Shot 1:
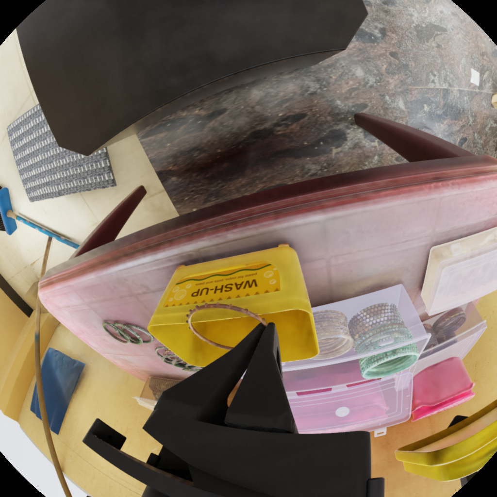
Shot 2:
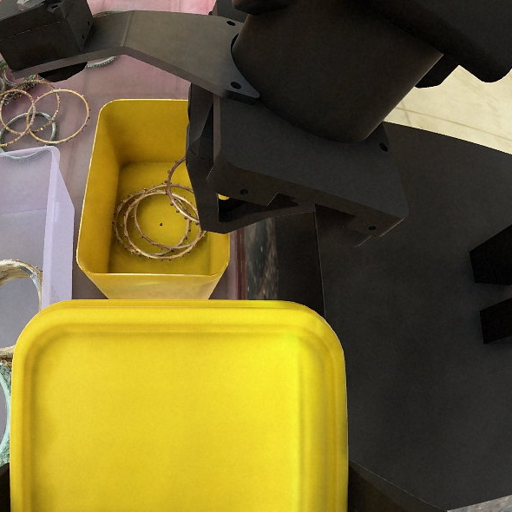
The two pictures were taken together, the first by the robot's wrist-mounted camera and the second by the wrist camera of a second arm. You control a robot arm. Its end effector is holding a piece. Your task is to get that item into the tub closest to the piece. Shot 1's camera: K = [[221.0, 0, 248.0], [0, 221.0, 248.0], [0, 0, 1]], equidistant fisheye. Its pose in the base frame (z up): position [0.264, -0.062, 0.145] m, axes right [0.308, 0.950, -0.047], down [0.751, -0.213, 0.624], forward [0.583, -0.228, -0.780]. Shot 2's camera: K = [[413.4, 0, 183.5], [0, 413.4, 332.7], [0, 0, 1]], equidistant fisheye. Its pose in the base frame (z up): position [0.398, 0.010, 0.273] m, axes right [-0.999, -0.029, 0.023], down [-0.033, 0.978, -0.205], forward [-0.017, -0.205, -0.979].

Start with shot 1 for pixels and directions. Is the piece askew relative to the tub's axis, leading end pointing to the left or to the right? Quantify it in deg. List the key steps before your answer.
Leading end at [229, 329]
10 mm back along its center line: [226, 342]
If it were straight, that would be at [227, 342]
The difference has a component of 1.7 px to the left
At about 1.61 px/mm, that's 1.7 / 1.61 = 1.1 mm
Its back end leans asin(1.1 / 10) = 6° that way, so its leading end points to the right
Answer: Right, 6°
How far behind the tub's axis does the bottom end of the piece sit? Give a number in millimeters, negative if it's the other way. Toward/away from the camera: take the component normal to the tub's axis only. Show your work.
Shot 1: leading end at [229, 329], tub at [235, 346]
Shot 2: leading end at [215, 187], tub at [157, 176]
Let g be the gap along the axis, d the offset away from shot 1's camera, and s the offset to the right in shot 1
s ≈ -5.3 mm
In shot 1 it looks -11.2 mm out along the axis: 0.9 g + 0.43 d + 0.01 s = -11.2
In shot 2 it looks 32.3 mm across the axis (right is positive): -0.87 d - 0.5 s = 32.3
Solving: g = 3.9 mm, d = -34.1 mm
Answer: -34.1
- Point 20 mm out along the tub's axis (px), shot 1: [232, 370]
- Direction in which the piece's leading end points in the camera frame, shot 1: [0.15, -0.61, 0.78]
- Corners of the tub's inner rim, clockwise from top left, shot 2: [102, 101], [224, 103], [227, 277], [76, 273]
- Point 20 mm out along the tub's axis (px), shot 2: [156, 156]
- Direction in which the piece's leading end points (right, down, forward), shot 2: [-0.07, 0.29, 0.95]
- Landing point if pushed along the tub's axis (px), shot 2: [214, 191]
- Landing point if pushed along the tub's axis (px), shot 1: [229, 324]
